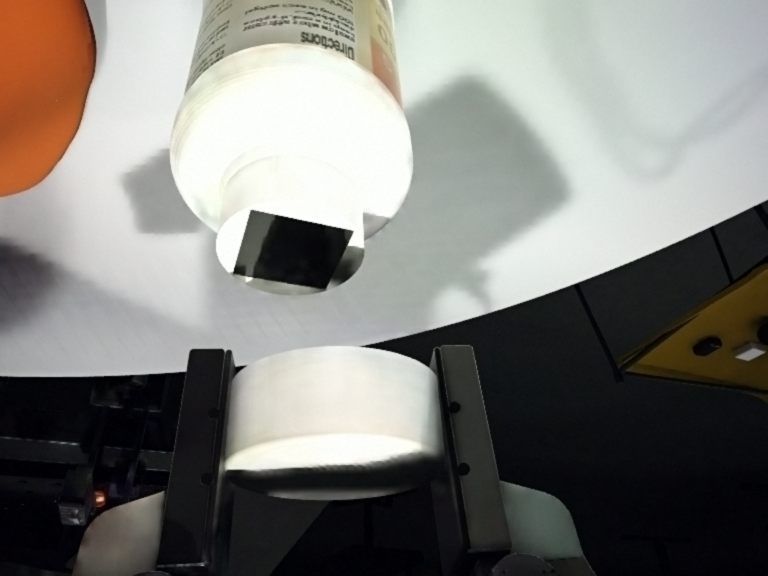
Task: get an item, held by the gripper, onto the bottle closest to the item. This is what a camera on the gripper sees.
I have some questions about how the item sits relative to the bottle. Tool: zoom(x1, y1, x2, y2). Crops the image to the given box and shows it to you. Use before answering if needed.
zoom(80, 80, 510, 510)
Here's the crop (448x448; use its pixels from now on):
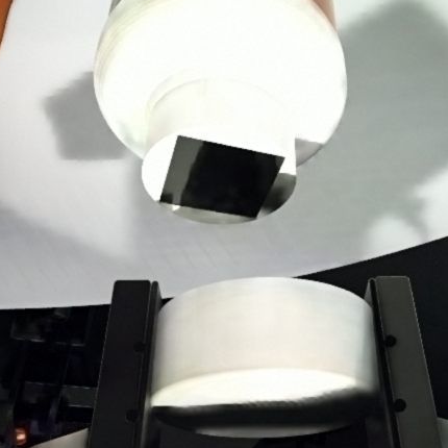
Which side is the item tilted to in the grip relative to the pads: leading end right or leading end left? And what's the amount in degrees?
Right, 1°
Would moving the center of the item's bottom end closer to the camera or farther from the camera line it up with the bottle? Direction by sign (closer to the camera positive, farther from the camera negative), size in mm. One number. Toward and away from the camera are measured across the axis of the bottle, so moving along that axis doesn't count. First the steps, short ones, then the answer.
Leading end at [266, 325], bottle at [220, 179]
Gap along the axis ≈ 29.7 mm
Pushed straight on, it lands at [264, 198]
Its miss has a component of 17.8 px farther from the camera
Scale that way ≈ 3.07 px/mm
Offset = 17.8 / 3.07 = 5.8 mm
So: 5.8
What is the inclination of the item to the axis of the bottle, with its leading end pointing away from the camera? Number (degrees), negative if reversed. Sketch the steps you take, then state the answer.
If it were straight, the item would be seen about 63° from end-on
It's seen about 68° from end-on
Its rear end leans 68 - 63 = 5° farther from the camera, so its leading end points closer to the camera
So: -5
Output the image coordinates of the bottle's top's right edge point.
[297, 181]
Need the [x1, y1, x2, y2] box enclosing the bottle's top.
[141, 124, 296, 224]
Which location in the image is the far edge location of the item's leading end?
[263, 362]
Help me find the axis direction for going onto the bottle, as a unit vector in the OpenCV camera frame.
[-0.06, -0.80, 0.59]
